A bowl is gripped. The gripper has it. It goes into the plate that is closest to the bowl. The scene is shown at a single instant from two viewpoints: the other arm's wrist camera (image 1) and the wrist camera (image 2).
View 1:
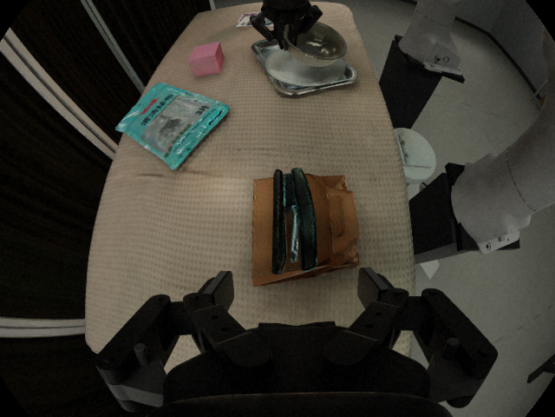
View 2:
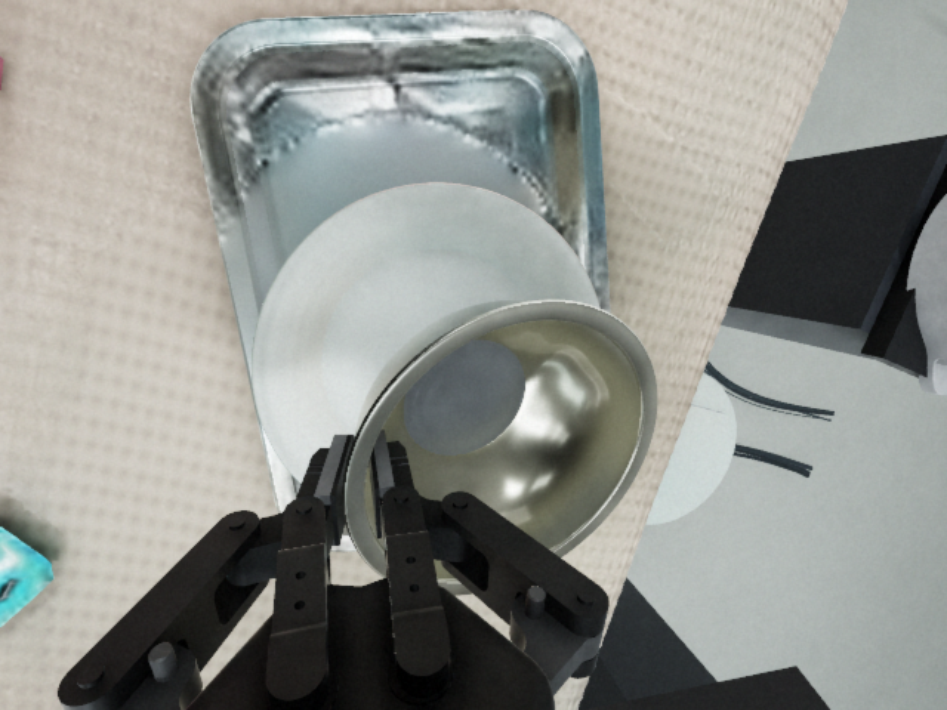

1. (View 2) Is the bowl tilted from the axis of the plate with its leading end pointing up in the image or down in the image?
Up

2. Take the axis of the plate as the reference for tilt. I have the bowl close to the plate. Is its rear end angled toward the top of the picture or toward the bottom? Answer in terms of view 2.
Bottom

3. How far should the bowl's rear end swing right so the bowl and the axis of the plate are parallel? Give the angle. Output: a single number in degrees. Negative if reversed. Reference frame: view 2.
-9

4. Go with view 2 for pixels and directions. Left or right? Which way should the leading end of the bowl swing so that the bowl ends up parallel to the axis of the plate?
Right

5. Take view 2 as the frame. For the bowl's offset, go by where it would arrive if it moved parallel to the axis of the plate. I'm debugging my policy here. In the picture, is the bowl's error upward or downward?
Downward
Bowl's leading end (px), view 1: (309, 54)
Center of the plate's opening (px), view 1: (305, 61)
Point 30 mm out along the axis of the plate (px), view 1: (306, 51)
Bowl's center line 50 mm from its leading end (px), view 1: (315, 38)
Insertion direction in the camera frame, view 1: [0.07, 0.32, 0.94]
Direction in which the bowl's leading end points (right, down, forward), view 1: [-0.15, 0.14, 0.98]
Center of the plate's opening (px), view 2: (444, 370)
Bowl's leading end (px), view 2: (466, 399)
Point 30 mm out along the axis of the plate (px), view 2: (458, 386)
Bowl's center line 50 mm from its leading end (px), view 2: (514, 460)
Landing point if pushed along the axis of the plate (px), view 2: (454, 384)
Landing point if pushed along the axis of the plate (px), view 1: (309, 63)

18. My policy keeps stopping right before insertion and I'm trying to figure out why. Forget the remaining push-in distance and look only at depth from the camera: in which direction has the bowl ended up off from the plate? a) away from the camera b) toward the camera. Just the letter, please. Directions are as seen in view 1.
b

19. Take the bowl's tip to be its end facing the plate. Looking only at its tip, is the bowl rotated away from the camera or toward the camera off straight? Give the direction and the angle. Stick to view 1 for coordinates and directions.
Away from the camera, 9°

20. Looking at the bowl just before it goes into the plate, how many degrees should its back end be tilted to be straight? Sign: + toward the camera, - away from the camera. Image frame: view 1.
-9°
